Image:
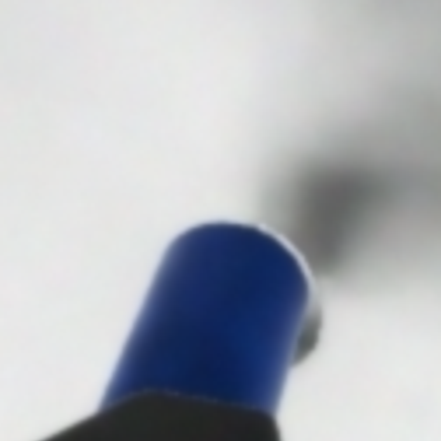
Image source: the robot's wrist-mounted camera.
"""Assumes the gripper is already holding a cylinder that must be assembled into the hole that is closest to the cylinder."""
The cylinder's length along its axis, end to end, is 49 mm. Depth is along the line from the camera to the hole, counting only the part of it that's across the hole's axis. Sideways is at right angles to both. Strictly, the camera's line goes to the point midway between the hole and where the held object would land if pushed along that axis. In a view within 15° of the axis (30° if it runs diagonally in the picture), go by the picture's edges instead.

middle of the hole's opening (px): (257, 297)
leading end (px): (233, 283)
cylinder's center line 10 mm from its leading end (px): (212, 343)
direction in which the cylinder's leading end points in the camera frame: [0.18, -0.55, 0.82]
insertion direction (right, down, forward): [0.61, -0.26, 0.75]
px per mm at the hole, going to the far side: 6.6
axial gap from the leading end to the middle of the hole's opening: 9 mm
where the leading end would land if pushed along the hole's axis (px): (287, 258)

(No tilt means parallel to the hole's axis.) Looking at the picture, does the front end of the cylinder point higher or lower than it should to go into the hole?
higher

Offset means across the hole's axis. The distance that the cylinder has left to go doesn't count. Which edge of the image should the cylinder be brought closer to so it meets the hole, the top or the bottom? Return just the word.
bottom

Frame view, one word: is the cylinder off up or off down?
up

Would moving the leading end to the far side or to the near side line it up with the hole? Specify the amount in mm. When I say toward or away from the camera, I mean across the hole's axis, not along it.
far side, 6 mm

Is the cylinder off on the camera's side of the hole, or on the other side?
the camera's side

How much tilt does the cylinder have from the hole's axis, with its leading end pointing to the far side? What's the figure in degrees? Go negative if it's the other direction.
15

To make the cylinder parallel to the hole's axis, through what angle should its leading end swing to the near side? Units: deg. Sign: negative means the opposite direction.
15
